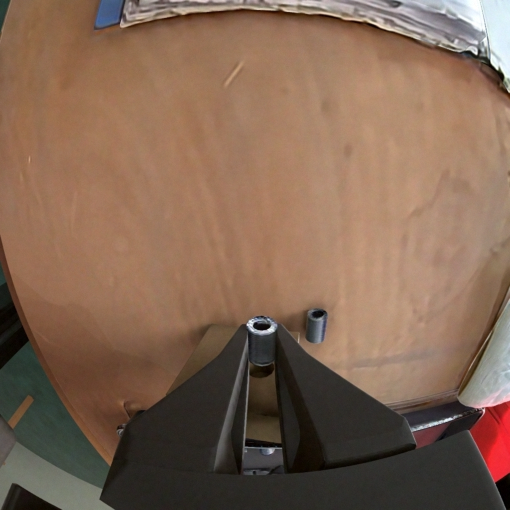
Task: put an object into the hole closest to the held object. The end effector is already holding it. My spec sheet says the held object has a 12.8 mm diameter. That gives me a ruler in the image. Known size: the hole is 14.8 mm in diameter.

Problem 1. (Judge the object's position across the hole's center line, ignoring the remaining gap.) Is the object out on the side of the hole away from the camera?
No
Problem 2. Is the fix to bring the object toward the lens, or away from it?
Away from the lens, 9.0 mm.
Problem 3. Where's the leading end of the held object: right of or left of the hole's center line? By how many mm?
1.2 mm right
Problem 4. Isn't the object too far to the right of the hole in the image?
Yes
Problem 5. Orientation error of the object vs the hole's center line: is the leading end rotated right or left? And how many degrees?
2 degrees left
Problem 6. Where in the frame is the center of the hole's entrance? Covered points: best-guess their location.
(259, 367)
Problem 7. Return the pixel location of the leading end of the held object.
(261, 356)
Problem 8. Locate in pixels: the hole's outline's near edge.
(260, 378)
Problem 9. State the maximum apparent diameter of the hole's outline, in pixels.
29
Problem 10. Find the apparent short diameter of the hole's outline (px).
20
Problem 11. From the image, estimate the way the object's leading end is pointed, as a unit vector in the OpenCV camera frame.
[0.02, 0.92, 0.39]
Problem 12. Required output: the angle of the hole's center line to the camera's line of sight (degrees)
45
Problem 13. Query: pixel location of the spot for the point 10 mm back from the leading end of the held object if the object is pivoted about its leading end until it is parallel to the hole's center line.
(260, 339)
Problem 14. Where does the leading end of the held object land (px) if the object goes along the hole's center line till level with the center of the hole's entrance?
(262, 380)
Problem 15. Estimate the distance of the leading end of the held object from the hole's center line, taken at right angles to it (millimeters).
9.1
